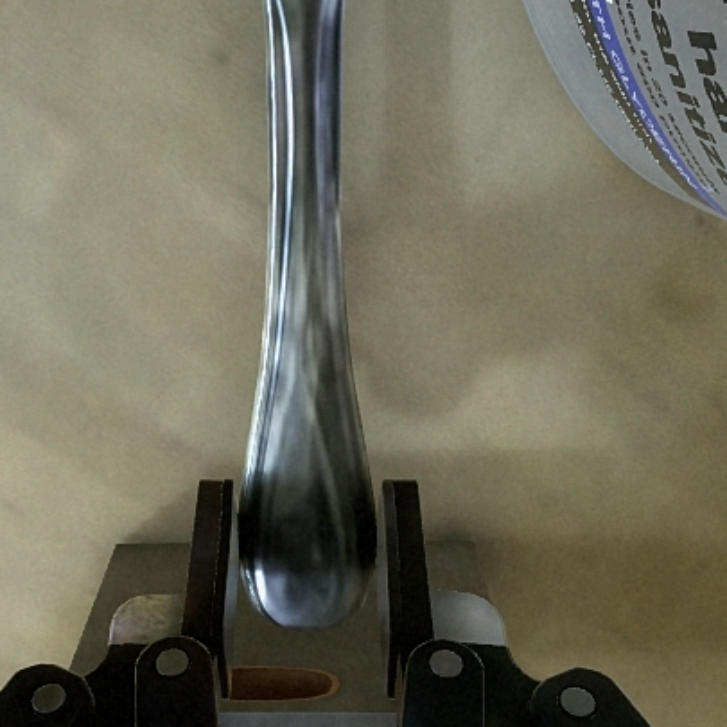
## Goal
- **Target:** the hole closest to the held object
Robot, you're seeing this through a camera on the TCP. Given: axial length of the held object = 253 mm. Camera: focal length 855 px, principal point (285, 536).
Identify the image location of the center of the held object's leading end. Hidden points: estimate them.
(306, 630)

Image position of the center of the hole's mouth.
(258, 683)

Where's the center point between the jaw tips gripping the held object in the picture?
(306, 513)

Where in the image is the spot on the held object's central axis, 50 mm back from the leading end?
(307, 401)

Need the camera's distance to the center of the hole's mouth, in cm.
19.0 cm

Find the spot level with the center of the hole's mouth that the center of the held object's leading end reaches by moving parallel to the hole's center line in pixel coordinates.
(307, 677)

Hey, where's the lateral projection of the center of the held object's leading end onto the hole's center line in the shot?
(255, 636)

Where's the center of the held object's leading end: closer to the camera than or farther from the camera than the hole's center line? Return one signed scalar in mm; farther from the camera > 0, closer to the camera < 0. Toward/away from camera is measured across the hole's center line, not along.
1.3

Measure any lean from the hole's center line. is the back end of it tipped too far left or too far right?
right

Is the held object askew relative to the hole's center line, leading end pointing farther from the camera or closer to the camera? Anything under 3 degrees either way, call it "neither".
Closer

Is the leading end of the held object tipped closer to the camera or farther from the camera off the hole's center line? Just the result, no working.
Closer
